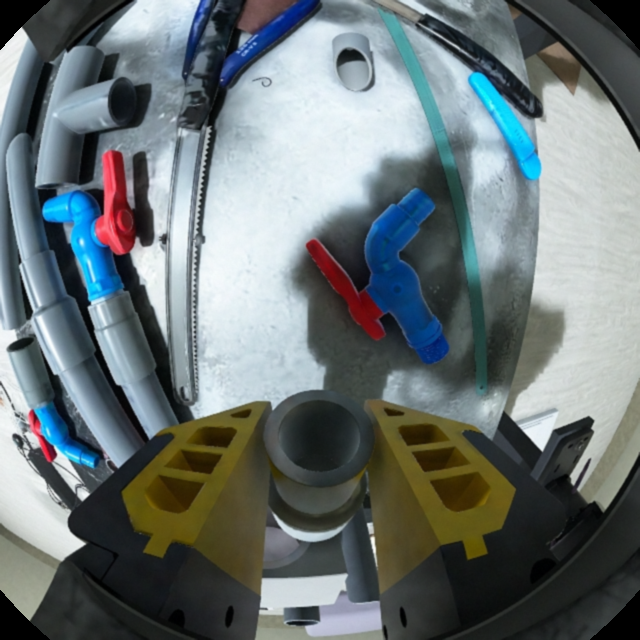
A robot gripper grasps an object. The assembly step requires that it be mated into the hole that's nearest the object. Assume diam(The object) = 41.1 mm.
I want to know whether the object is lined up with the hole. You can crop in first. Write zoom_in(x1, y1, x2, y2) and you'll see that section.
zoom_in(110, 300, 450, 640)
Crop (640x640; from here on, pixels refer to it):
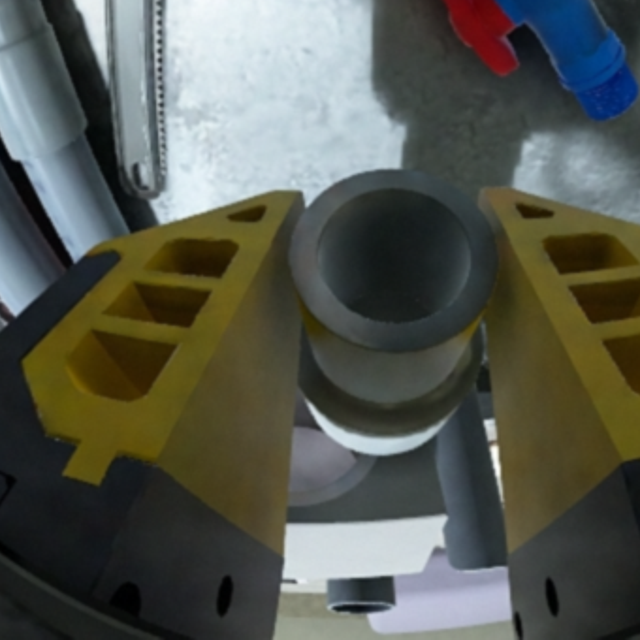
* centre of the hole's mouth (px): (289, 427)
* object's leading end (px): (380, 385)
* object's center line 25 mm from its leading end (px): (383, 362)
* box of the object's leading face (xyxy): [305, 319, 455, 455]
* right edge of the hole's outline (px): (365, 429)
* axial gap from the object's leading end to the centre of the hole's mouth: 10 mm
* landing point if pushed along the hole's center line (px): (378, 403)
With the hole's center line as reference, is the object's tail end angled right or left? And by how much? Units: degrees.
3 degrees left
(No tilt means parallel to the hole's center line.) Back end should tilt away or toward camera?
away
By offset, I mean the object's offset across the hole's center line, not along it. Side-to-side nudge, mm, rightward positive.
-25 mm
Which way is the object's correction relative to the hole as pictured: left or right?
Left
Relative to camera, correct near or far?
Near
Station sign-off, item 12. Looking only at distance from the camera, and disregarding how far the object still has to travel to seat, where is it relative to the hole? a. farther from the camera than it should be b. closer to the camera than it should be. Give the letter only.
a
